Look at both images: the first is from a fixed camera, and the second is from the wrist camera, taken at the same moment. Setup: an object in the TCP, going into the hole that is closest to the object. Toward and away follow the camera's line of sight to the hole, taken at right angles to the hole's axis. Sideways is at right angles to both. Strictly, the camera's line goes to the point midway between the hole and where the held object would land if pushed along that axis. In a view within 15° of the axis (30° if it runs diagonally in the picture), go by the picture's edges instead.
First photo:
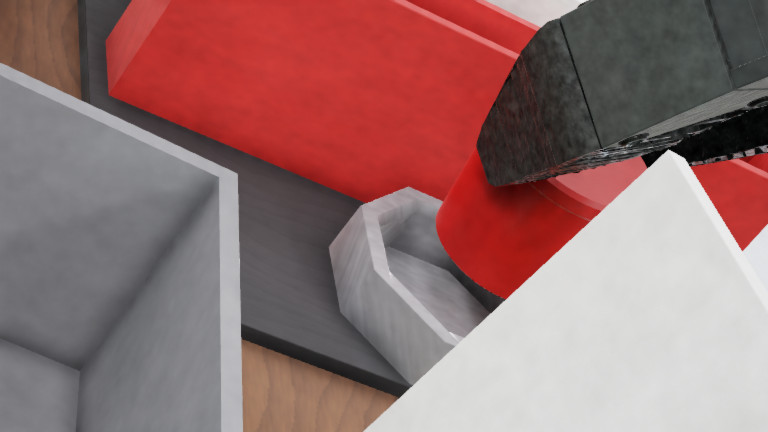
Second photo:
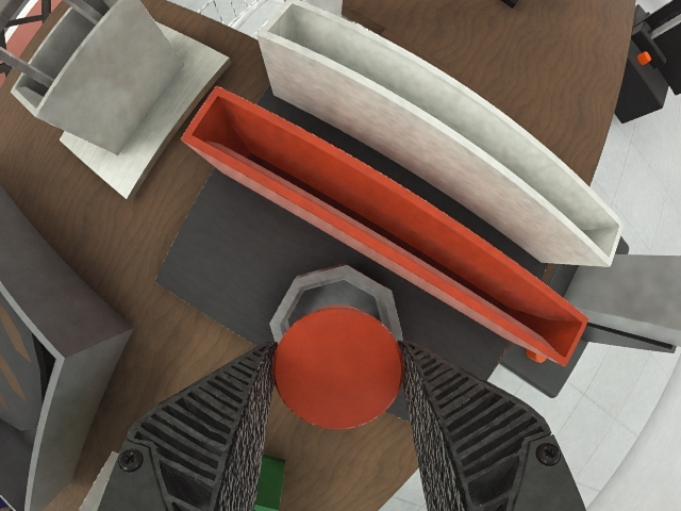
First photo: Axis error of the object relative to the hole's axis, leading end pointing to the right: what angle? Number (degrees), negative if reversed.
1.4
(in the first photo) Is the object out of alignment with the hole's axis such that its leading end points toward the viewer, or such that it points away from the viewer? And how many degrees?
2.8° away
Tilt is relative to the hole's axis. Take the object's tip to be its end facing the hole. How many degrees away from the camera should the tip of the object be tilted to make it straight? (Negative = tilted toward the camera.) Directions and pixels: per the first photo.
-2.8°
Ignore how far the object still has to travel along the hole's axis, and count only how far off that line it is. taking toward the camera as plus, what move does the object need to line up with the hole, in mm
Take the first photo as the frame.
-1.0 mm
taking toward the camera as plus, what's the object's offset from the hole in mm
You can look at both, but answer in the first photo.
+1.0 mm
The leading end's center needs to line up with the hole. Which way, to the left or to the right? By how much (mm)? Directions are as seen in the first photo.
1.7 mm left
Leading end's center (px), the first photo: (495, 252)
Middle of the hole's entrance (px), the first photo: (465, 276)
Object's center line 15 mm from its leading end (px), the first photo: (531, 206)
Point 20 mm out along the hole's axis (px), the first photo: (515, 216)
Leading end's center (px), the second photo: (338, 343)
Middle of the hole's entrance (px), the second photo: (337, 332)
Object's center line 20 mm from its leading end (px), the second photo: (338, 359)
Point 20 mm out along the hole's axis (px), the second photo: (340, 345)
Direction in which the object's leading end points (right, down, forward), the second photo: [-0.01, -0.02, 1.00]
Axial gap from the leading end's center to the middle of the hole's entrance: 10.3 mm
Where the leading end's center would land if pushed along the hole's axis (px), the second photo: (336, 336)
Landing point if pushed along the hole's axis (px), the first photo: (470, 283)
